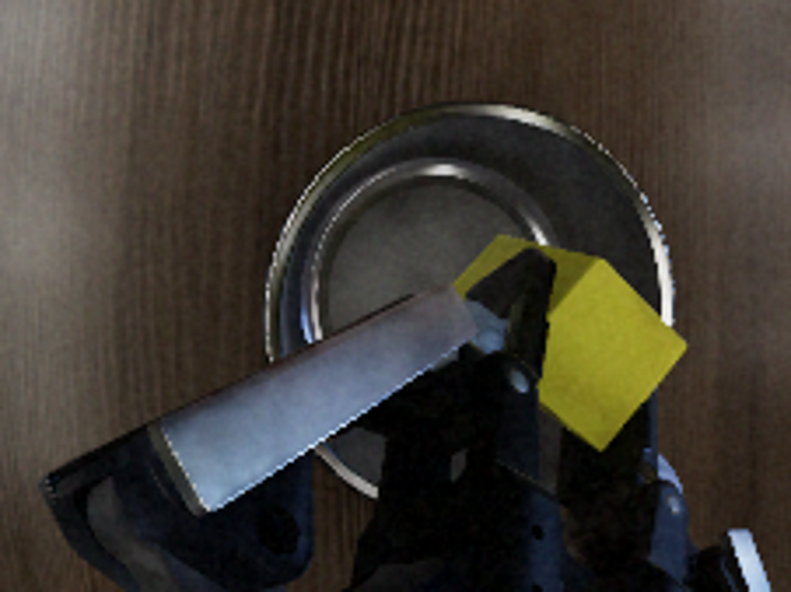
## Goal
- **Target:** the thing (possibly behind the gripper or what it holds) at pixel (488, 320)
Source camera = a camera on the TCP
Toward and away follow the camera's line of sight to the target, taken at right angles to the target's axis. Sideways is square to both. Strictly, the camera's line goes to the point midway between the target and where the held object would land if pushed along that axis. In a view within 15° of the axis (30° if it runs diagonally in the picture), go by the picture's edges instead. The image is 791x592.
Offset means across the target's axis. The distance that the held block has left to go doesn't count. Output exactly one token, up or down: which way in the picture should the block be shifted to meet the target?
down
